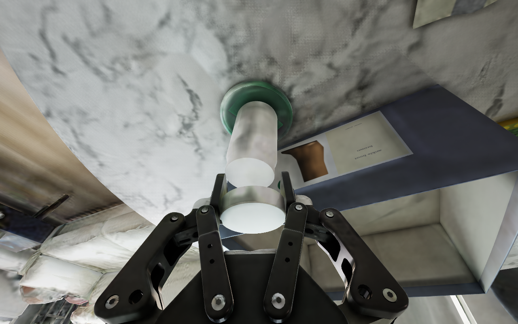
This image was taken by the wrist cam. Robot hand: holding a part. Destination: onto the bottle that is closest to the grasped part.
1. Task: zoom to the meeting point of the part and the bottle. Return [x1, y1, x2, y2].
[200, 120, 320, 240]
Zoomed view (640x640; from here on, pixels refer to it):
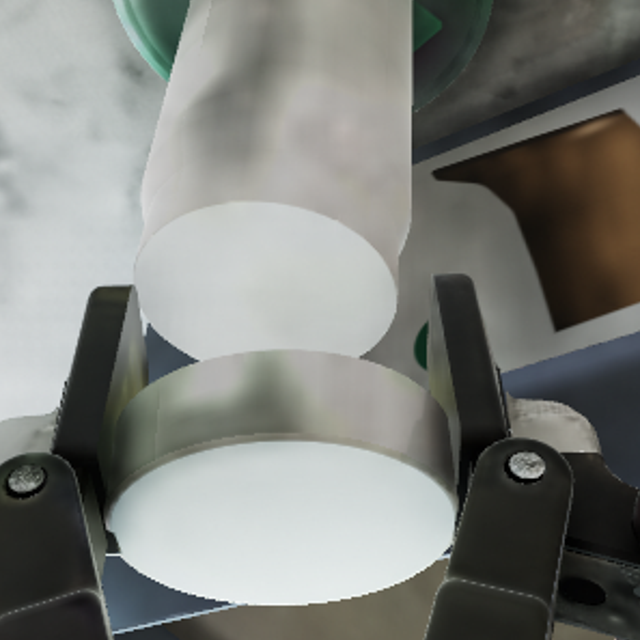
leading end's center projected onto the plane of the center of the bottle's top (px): (298, 306)
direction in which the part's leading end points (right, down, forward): [-0.02, -0.73, 0.68]
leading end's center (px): (283, 448)
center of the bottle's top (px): (264, 297)
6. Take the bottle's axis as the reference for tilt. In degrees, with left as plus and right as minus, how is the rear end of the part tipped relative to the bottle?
-6°
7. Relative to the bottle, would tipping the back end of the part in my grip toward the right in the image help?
No
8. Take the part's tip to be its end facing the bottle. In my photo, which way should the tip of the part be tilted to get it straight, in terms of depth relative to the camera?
Away from the camera
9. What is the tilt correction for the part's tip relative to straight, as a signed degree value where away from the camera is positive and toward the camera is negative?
+2°
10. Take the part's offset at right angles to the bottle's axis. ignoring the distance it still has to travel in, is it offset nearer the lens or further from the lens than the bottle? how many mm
further from the lens, 1.3 mm
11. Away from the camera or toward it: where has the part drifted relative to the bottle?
Away from it
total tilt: 6 degrees
